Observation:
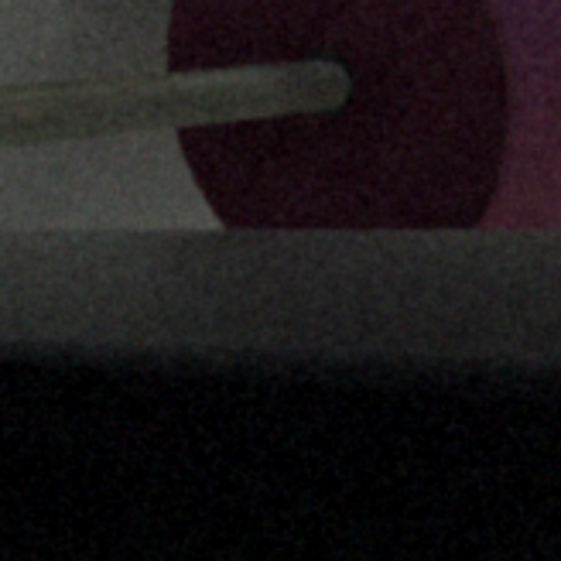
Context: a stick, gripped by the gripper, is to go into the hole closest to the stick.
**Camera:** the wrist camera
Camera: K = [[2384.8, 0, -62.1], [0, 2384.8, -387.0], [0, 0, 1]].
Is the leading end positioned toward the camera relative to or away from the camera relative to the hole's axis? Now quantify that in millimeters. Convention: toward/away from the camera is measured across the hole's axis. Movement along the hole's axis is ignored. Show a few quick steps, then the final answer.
Leading end at x=336, y=83, hole at x=326, y=82
Gap along the axis ≈ 0.8 mm
Pushed straight in, it lands at x=341, y=82
Its miss has a component of 15.1 px toward the camera
Scale that way ≈ 8.38 px/mm
Offset = 15.1 / 8.38 = 1.8 mm
=> Toward, 1.8 mm

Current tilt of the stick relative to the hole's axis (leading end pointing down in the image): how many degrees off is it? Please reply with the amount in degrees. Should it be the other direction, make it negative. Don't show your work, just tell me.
2

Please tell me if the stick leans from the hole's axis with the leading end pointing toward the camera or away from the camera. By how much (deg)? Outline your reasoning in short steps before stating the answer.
If it were straight, the stick would be seen about 37° from end-on
It's seen about 33° from end-on
Its tail end leans 37 - 33 = 4° toward the camera, so its leading end points away from the camera
=> Away, 4°
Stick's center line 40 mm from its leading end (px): x=73, y=109
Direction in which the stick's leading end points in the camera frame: [0.67, 0.09, 0.74]
